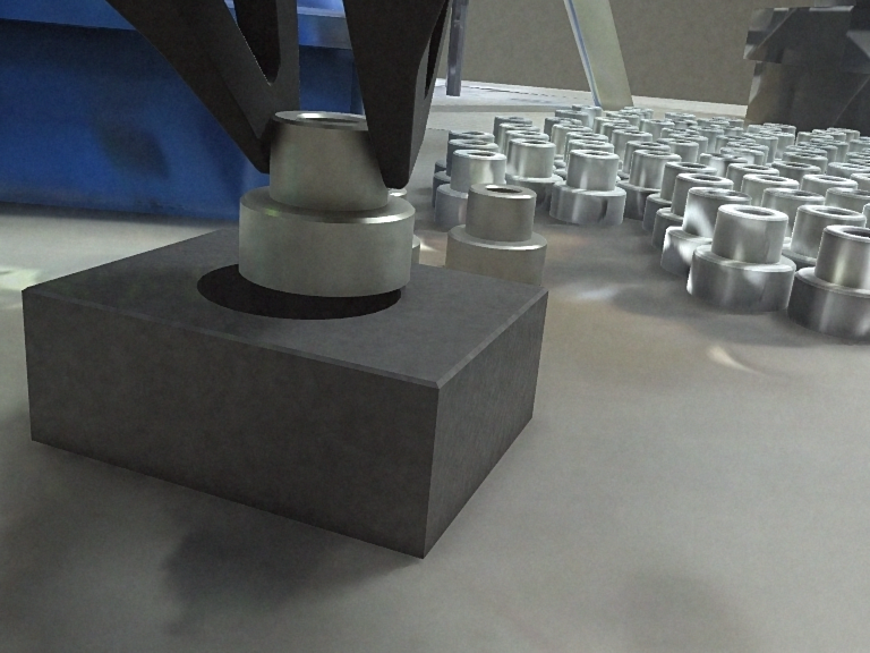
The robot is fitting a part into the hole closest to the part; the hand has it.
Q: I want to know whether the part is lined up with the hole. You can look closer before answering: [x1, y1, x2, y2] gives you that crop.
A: [90, 0, 550, 460]
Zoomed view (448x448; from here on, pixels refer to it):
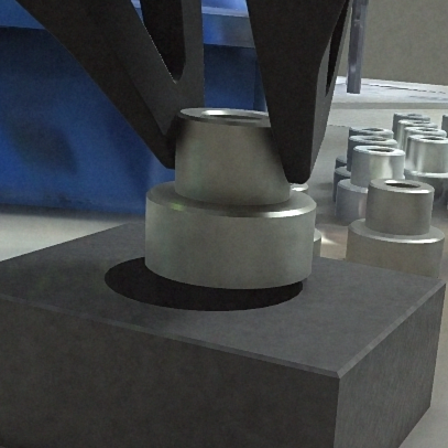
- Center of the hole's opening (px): (205, 279)
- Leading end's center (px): (229, 264)
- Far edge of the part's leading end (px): (229, 243)
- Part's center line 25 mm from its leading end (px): (236, 121)
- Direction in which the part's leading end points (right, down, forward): [-0.08, 0.94, 0.32]
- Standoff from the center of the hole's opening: 2.0 mm
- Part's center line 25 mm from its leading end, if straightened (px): (235, 121)
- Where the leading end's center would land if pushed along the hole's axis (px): (228, 274)
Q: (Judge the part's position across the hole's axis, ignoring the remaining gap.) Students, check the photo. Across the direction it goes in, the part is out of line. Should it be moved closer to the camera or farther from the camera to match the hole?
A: Closer
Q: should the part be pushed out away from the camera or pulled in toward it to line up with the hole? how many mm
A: pulled in toward the camera, 3.6 mm
